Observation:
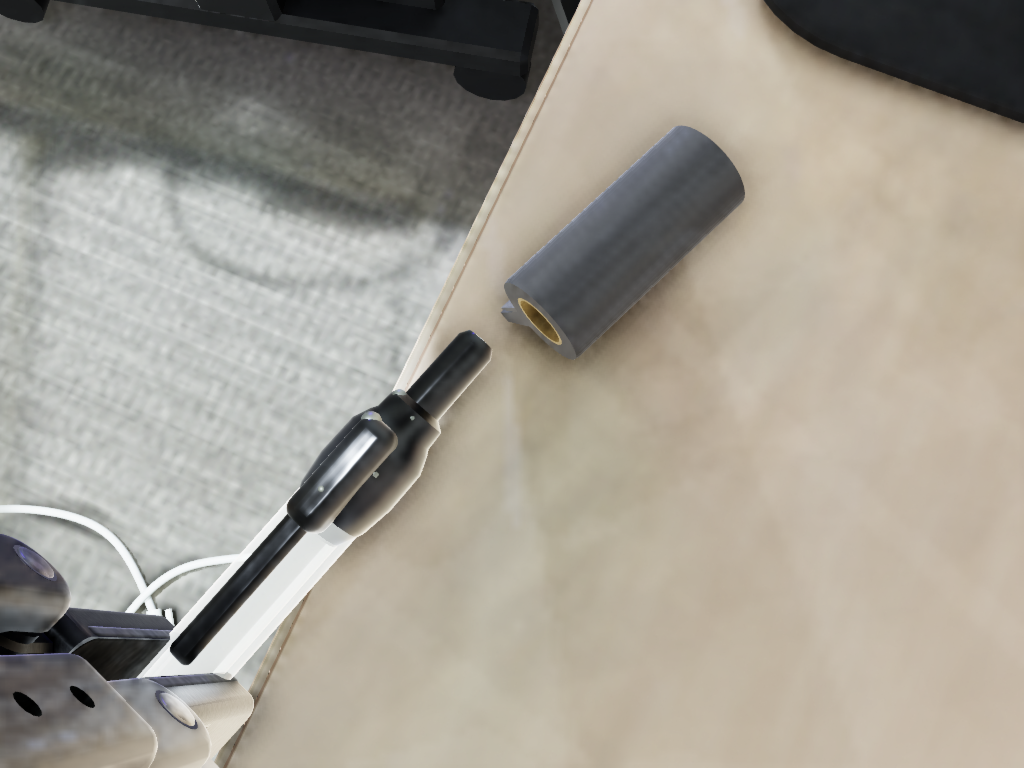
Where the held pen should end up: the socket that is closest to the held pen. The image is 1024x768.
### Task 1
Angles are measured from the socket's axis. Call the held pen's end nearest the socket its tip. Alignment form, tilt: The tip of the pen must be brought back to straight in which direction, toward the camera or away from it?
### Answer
The tip must be brought back 6° away from the camera.
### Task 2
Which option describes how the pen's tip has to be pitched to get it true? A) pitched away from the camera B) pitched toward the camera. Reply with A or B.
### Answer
A
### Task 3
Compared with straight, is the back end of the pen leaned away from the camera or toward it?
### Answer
Away from the camera
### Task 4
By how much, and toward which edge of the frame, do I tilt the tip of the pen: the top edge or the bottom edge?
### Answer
6° toward the bottom edge
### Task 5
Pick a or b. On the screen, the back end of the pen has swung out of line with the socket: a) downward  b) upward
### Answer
a
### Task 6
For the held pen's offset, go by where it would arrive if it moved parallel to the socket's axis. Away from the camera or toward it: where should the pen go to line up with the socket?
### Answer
Away from it
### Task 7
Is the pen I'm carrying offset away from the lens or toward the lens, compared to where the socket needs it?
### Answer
It's offset toward the lens.
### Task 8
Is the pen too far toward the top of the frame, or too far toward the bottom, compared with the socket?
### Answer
Too far toward the top
